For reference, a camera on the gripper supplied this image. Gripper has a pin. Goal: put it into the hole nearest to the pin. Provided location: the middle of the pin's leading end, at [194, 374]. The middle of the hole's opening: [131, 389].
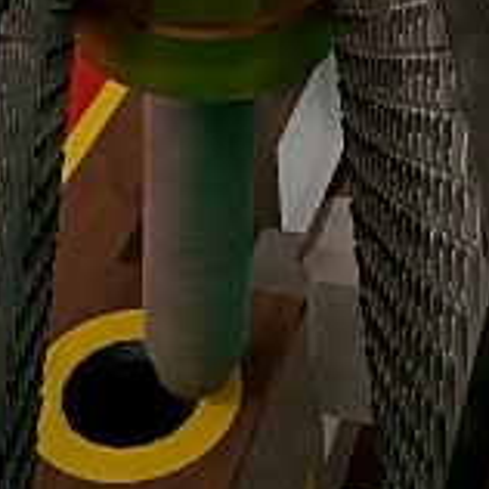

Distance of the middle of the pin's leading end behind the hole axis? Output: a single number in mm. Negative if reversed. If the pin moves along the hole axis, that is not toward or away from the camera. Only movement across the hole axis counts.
-1
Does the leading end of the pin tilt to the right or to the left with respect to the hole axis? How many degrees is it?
left, 5°
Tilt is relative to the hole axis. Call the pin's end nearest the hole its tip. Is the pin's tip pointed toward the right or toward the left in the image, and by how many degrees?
Toward the left, 5°
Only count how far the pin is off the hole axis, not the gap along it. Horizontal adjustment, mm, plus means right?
-4 mm
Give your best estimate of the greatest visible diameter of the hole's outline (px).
125 px
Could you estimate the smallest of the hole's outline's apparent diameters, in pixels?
94 px
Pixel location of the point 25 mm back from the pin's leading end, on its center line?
[203, 8]
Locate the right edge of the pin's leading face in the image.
[236, 371]
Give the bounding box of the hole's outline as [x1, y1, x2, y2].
[70, 343, 193, 439]
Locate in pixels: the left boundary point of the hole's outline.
[69, 399]
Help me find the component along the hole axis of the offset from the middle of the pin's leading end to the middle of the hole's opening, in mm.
1 mm
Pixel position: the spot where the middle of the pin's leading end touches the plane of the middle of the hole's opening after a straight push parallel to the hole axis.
[195, 387]
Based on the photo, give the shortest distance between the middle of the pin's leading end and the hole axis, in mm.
4 mm
